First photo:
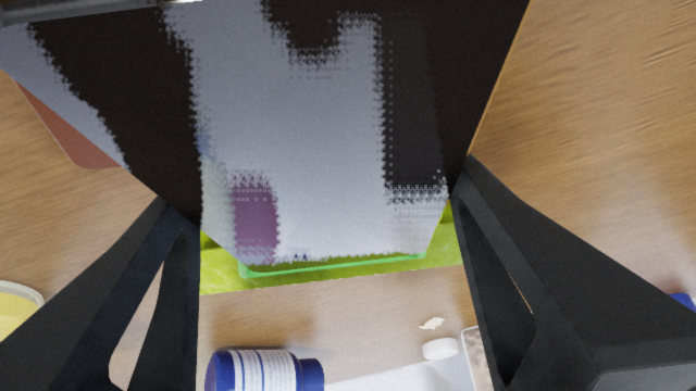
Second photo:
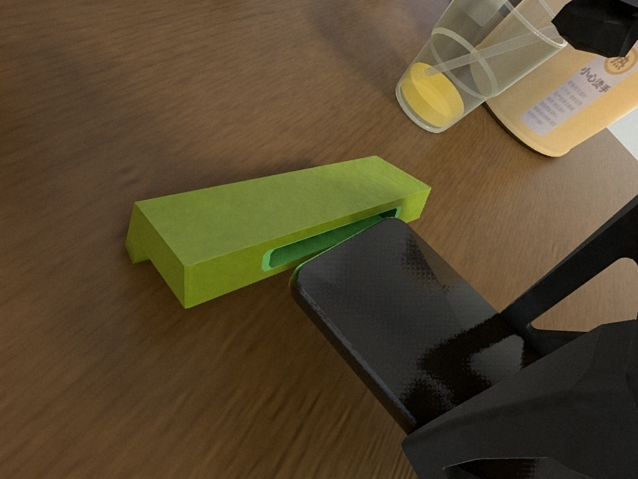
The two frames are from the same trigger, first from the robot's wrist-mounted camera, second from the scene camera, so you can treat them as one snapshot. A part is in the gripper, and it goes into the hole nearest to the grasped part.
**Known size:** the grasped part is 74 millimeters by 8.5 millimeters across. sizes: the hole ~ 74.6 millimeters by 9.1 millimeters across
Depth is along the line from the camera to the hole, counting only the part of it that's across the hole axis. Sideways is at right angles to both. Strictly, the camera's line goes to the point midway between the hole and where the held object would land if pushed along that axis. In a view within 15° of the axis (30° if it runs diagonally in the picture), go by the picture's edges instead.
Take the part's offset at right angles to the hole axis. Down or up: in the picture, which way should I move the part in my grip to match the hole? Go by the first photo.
down
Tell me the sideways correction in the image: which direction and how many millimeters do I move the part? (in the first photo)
Left, 1.9 mm
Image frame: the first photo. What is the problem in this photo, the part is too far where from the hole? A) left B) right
B
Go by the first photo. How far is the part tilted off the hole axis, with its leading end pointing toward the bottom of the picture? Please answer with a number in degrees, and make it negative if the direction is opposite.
+15.5
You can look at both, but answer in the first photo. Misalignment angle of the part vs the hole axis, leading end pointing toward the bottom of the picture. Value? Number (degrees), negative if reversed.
+15.5
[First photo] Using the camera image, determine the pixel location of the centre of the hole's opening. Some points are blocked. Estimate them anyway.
(334, 256)
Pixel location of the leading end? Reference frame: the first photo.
(339, 254)
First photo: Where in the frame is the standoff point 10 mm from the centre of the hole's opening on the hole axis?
(336, 257)
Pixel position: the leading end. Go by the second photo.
(344, 242)
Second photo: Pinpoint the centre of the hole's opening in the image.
(341, 234)
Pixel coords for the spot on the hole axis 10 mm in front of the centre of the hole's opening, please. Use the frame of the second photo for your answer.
(357, 247)
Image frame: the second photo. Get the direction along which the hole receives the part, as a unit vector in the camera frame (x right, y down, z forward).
[-0.64, -0.54, 0.54]
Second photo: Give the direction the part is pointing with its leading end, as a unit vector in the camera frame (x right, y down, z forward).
[-0.65, -0.71, 0.28]
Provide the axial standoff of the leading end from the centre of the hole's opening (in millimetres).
4.3
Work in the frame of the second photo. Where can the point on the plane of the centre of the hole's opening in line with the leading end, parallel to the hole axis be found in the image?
(337, 237)
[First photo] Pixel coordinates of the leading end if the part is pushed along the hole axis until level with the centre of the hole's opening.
(338, 254)
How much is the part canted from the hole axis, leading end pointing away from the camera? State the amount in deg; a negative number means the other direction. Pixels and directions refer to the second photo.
-16.2
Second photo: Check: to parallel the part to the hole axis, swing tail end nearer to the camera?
Yes
